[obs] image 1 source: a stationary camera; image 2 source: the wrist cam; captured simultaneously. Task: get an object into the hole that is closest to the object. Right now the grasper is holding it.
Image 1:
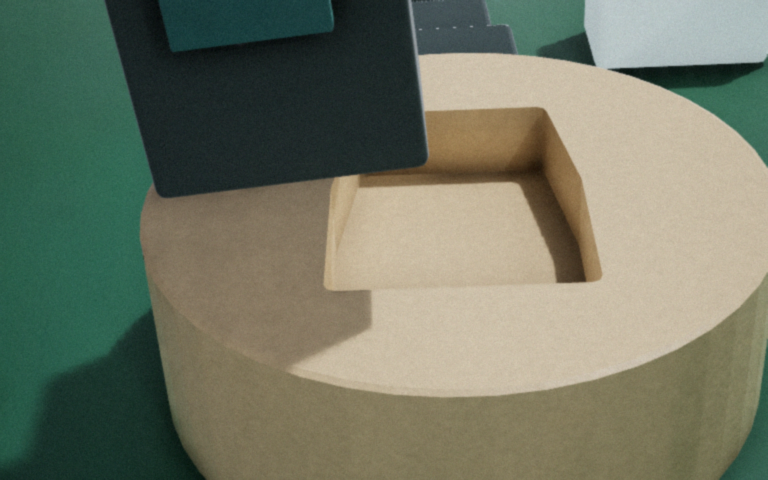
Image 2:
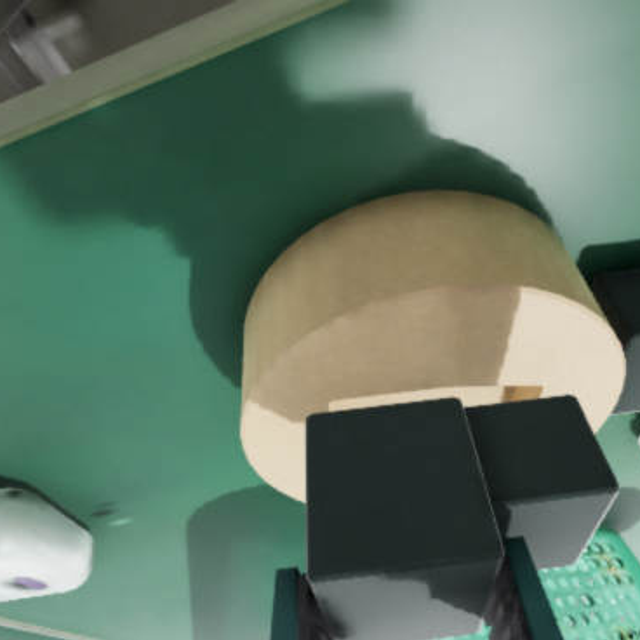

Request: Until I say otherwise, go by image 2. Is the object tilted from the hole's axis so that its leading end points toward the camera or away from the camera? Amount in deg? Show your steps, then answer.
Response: If it were straight, the object would be seen about 61° from end-on
It's seen about 56° from end-on
Its back end leans 61 - 56 = 5° toward the camera, so its leading end points away from the camera
=> 5° away

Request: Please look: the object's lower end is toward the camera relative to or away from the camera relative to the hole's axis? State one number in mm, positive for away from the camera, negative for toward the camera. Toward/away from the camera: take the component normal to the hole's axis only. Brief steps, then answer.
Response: Image 2: leading end at (440, 455), hole at (434, 434)
Image 1: leading end at (297, 95), hole at (456, 189)
Let g be the gap along the axis, d the offset away from image 2's camera, and s the offset to the right in image 2
s ≈ 0.3 mm
In image 2 it looks 5.5 mm out along the axis: 0.85 g + 0.53 d = 5.5
In image 1 it looks -28.8 mm across the axis (right is positive): 0.98 d - 0.22 s = -28.8
Solving: g = 24.8 mm, d = -29.3 mm
=> -29.3

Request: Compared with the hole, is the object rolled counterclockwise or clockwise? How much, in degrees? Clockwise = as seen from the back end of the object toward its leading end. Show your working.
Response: Across its leading end, its midline runs from (319, 470) to (559, 440)
Matched to the hole, that would run from (319, 468) to (558, 443)
So it's rolled about 2° counterclockwise
=> 2° counterclockwise

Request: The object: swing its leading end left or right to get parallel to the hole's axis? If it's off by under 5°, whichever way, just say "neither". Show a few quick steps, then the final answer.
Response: Leading end at (440, 455)
30 mm back along its center line: (465, 567)
If it were straight, that would be at (467, 570)
The difference has a component of 1.4 px left
At about 4.58 px/mm, that's 1.4 / 4.58 = 0.3 mm
Its back end leans asin(0.3 / 30) = 1° that way, so its leading end points right
=> neither

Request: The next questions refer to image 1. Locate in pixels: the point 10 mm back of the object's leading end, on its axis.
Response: (288, 47)

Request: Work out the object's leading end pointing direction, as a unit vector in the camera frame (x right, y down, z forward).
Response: [0.13, 0.81, 0.57]

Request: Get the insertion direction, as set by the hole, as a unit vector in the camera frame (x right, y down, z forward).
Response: [0.05, 0.83, 0.55]

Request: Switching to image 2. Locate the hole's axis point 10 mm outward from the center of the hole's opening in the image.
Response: (440, 460)

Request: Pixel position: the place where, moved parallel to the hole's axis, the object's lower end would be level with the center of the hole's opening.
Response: (422, 381)

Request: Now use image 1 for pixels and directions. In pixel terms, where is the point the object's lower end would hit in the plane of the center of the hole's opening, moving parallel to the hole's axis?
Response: (307, 209)

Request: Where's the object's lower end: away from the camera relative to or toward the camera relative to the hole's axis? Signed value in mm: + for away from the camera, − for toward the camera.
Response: -4.3

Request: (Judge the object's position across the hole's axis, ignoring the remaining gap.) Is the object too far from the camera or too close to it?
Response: Too close to the camera, by 4.3 mm.
